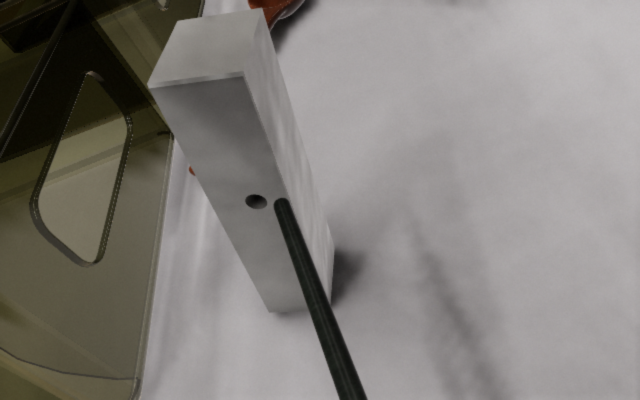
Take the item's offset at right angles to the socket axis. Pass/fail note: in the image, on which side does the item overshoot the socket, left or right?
Right

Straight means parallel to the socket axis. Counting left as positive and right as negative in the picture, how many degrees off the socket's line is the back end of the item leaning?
-21°

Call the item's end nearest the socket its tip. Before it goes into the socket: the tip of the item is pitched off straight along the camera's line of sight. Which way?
Away from the lens

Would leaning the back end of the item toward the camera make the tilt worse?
Yes

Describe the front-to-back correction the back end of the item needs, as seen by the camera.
Leaning away from the camera

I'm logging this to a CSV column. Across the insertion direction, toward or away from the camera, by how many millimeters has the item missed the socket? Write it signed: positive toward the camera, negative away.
7
